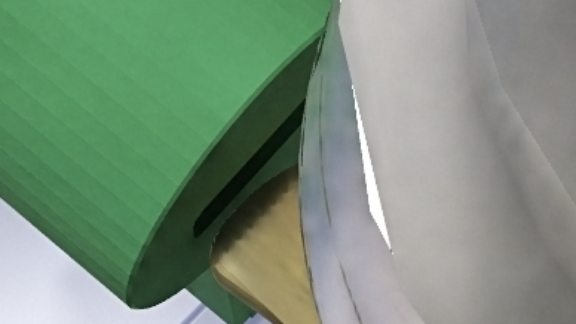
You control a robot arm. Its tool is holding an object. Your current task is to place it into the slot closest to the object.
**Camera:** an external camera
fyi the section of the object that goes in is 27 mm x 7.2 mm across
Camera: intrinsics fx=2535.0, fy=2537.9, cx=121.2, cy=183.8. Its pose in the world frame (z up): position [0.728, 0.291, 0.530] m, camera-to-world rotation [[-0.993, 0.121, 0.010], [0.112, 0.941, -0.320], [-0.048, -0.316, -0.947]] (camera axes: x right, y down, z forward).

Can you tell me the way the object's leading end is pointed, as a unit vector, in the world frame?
[0.56, -0.82, -0.12]
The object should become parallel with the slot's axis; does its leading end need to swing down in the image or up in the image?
Down
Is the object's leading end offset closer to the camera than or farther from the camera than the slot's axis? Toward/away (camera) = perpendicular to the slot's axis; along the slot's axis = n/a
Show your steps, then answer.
Leading end at (253, 196), slot at (258, 161)
Gap along the axis ≈ 2.3 mm
Pushed straight in, it lands at (242, 187)
Its miss has a component of 5.2 px farther from the camera
Scale that way ≈ 1.34 px/mm
Offset = 5.2 / 1.34 = 3.9 mm
=> Farther
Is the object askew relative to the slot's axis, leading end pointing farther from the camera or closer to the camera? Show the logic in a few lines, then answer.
If it were straight, the object would be seen about 78° from end-on
It's seen about 70° from end-on
Its back end leans 78 - 70 = 8° closer to the camera, so its leading end points farther from the camera
=> Farther
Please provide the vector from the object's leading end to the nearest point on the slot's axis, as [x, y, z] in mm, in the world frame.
[-2.7, -2.4, 4.9]
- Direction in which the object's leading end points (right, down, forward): [-0.64, -0.66, 0.38]
